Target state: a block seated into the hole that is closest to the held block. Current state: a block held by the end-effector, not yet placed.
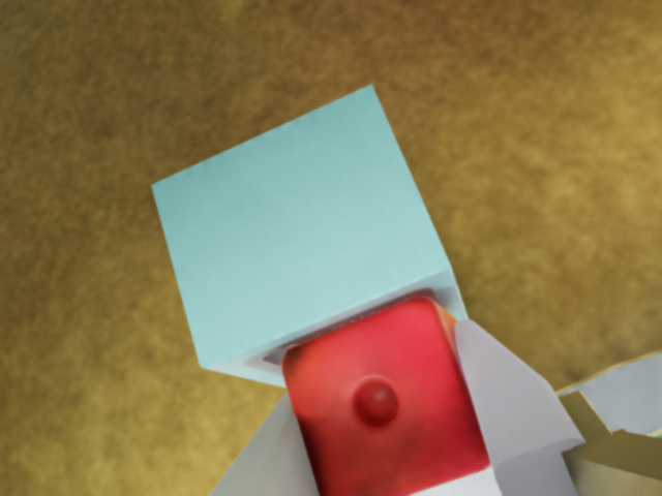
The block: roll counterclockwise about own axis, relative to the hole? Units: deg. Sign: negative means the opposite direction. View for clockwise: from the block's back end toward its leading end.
6
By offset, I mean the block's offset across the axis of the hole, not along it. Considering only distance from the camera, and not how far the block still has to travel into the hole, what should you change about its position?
Move it farther from the camera
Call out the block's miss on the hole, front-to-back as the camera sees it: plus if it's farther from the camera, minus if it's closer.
-4.6 mm
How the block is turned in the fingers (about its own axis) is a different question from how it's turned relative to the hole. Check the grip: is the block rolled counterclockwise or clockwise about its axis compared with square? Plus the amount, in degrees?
Counterclockwise, 5 deg
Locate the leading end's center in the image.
(371, 331)
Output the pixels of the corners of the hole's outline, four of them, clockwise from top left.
(257, 358), (415, 294), (434, 323), (306, 374)
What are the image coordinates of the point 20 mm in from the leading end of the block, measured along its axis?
(402, 420)
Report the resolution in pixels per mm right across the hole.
4.4
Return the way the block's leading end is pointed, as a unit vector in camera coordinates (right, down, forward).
[-0.30, -0.89, 0.35]
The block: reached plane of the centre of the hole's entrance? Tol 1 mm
Yes
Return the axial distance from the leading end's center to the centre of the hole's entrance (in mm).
0.5 mm
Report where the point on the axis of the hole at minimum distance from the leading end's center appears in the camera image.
(355, 341)
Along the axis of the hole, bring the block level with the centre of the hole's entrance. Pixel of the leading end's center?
(370, 328)
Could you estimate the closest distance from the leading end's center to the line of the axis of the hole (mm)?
6.2 mm
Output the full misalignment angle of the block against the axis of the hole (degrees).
1 deg
